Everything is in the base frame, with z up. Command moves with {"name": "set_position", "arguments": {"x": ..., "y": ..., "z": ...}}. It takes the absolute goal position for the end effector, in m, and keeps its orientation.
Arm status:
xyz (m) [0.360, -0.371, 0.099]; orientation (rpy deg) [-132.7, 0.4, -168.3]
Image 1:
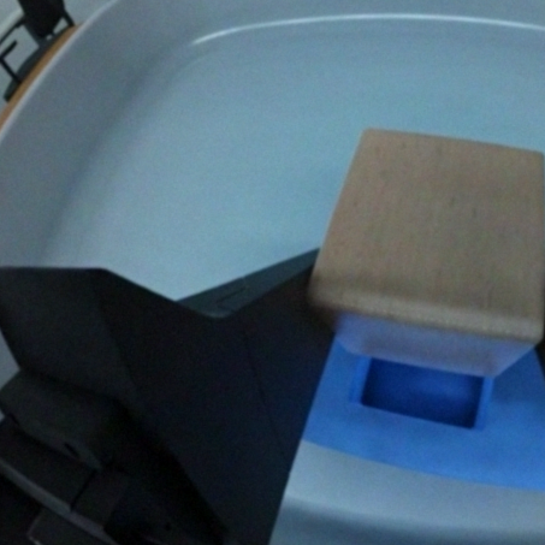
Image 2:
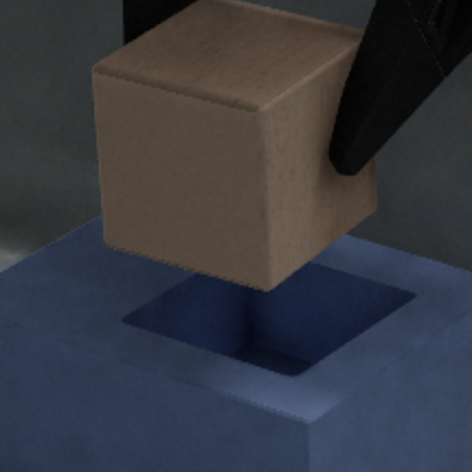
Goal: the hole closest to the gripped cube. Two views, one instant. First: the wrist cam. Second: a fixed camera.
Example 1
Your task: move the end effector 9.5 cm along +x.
{"name": "set_position", "arguments": {"x": 0.455, "y": -0.371, "z": 0.099}}
